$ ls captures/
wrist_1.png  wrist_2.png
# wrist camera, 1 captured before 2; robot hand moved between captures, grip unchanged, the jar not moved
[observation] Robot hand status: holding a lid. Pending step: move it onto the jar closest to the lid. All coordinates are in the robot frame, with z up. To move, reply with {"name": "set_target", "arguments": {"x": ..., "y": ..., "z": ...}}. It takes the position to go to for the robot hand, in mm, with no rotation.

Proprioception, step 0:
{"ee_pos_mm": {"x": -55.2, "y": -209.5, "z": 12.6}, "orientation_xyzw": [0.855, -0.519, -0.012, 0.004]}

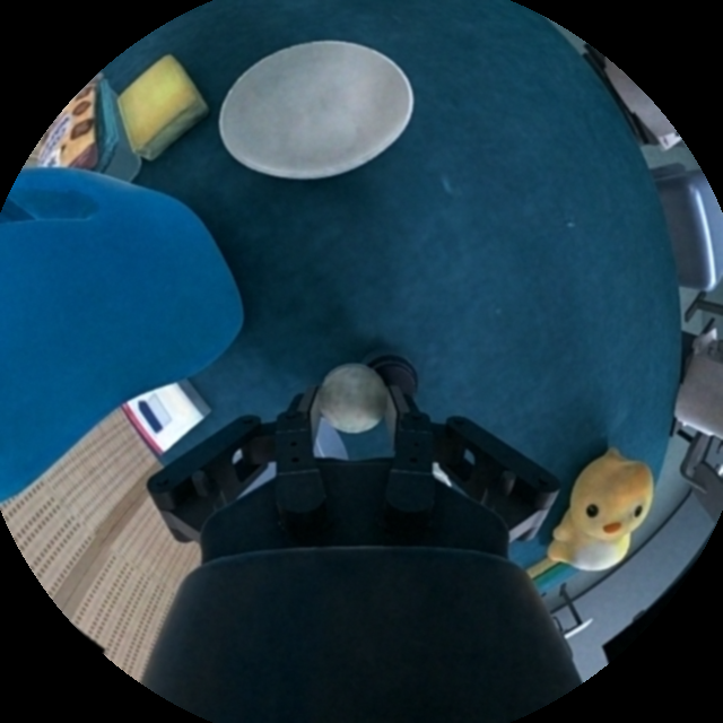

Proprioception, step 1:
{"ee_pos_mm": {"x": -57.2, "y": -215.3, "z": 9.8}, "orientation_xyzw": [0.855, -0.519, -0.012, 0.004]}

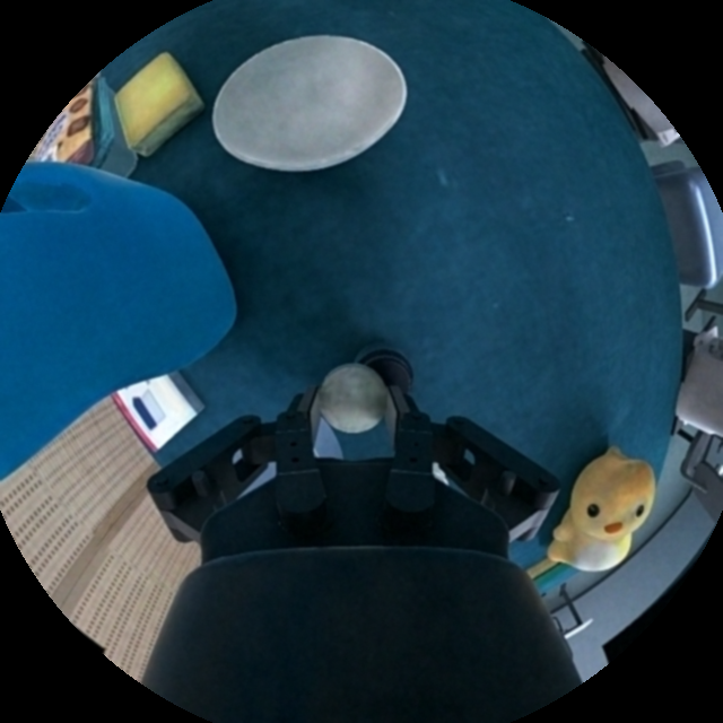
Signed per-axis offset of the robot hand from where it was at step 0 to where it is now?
{"x": -2.0, "y": -5.8, "z": -2.8}
